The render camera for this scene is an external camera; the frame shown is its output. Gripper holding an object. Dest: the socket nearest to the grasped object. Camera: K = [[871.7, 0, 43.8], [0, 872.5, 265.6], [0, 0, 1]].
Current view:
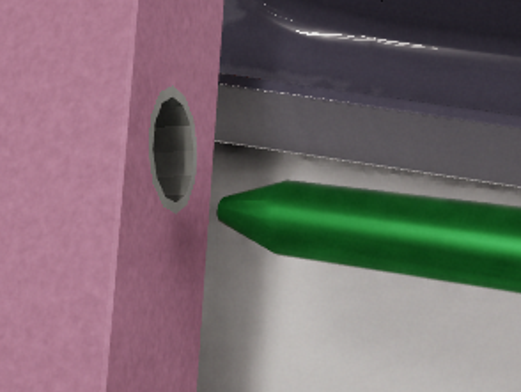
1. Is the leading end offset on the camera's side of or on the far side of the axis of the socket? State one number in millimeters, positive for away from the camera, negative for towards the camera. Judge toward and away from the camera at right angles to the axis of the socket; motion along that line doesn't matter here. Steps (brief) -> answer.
Leading end at [220, 209], socket at [174, 150]
Gap along the axis ≈ 6.7 mm
Pushed straight in, it lands at [171, 210]
Its miss has a component of 4.9 px towards the camera
Scale that way ≈ 2.97 px/mm
Offset = 4.9 / 2.97 = 1.6 mm
Answer: -1.6

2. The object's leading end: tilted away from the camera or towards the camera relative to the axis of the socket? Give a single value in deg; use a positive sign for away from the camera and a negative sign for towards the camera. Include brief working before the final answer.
If it were straight, the object would be seen about 70° from end-on
It's seen about 69° from end-on
Its back end leans 70 - 69 = 1° towards the camera, so its leading end points away from the camera
Answer: +1

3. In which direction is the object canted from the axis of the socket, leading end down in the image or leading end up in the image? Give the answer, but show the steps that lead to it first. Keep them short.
Leading end at [220, 209]
30 mm back along its center line: [480, 244]
If it were straight, that would be at [484, 203]
The difference has a component of 40.7 px down in the image
At about 9.16 px/mm, that's 40.7 / 9.16 = 4.4 mm
Its back end leans asin(4.4 / 30) = 8° that way, so its leading end points up in the image
Answer: Up

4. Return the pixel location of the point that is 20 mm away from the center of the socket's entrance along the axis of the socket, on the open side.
[330, 140]

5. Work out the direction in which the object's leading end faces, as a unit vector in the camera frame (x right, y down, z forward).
[-0.84, -0.16, 0.52]
